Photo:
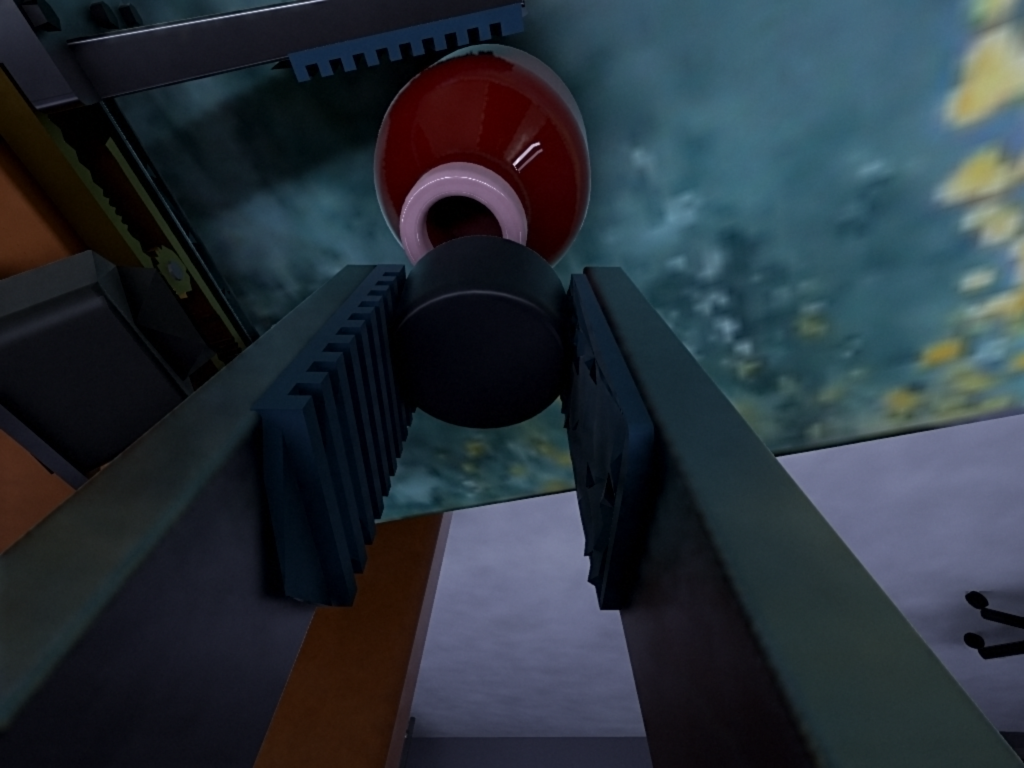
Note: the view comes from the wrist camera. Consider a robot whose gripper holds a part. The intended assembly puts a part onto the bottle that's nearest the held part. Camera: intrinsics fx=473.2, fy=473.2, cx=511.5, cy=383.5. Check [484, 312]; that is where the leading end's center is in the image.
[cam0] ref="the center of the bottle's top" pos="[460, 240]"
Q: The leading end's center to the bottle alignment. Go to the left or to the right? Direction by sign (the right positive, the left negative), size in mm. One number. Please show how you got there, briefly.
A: Leading end at [484, 312], bottle at [460, 240]
Gap along the axis ≈ 12.7 mm
Pushed straight on, it lands at [494, 274]
Its miss has a component of 42.5 px to the right
Scale that way ≈ 5.81 px/mm
Offset = 42.5 / 5.81 = 7.3 mm
Answer: -7.3

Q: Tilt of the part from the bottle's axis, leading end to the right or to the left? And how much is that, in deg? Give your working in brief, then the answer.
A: Leading end at [484, 312]
10 mm back along its center line: [481, 351]
If it were straight, that would be at [475, 350]
The difference has a component of 5.7 px to the right
At about 7.07 px/mm, that's 5.7 / 7.07 = 0.8 mm
Its tail end leans asin(0.8 / 10) = 5° that way, so its leading end points to the left
Answer: Left, 5°

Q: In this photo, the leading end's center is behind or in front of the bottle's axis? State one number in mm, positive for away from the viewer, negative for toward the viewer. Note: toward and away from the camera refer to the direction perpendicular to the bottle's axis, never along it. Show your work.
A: Leading end at [484, 312], bottle at [460, 240]
Gap along the axis ≈ 12.7 mm
Pushed straight on, it lands at [494, 274]
Its miss has a component of 20.6 px away from the viewer
Scale that way ≈ 5.23 px/mm
Offset = 20.6 / 5.23 = 3.9 mm
Answer: +3.9
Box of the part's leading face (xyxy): [402, 234, 566, 375]
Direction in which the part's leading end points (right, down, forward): [0.01, -0.67, 0.75]
